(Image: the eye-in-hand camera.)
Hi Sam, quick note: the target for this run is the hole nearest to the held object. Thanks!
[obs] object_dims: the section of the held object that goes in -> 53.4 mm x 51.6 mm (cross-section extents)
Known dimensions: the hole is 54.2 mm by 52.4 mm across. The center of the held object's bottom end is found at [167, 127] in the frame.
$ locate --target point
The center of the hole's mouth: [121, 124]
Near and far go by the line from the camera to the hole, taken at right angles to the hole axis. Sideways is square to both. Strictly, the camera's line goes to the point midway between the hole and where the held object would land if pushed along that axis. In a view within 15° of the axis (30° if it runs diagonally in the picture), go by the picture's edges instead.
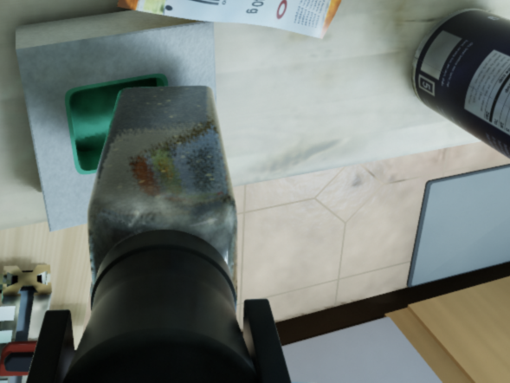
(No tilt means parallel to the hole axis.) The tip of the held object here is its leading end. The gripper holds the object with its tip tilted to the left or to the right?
The tip is tilted to the right.
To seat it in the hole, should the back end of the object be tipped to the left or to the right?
right
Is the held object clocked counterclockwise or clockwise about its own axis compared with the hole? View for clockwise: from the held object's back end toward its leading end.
clockwise
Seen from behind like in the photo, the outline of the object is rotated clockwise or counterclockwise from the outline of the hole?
clockwise
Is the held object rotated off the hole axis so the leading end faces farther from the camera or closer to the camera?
farther
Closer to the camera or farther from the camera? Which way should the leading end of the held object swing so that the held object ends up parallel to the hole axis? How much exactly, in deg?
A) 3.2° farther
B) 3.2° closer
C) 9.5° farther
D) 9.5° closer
D
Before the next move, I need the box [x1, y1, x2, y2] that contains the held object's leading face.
[117, 83, 213, 168]
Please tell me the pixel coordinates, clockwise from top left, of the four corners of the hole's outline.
[67, 92], [163, 75], [169, 154], [79, 173]
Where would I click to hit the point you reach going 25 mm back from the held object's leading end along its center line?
[166, 148]
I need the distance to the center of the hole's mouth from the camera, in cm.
31.1 cm
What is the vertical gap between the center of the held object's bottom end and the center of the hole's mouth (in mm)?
13
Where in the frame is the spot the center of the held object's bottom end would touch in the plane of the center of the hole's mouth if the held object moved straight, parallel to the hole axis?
[161, 117]
